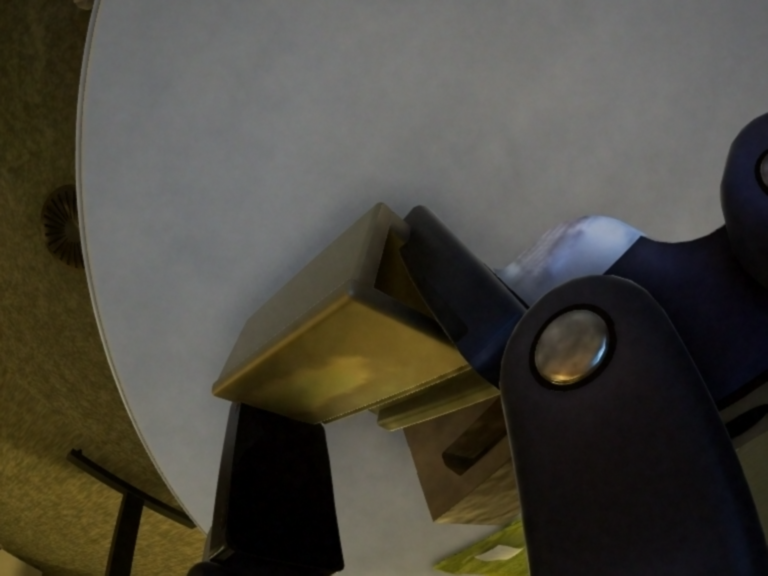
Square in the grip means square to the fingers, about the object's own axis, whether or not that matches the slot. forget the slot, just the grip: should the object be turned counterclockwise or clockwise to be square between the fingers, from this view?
counterclockwise

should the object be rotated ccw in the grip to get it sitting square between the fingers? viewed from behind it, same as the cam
yes

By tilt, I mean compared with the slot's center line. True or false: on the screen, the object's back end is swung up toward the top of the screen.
True

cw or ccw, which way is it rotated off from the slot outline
cw
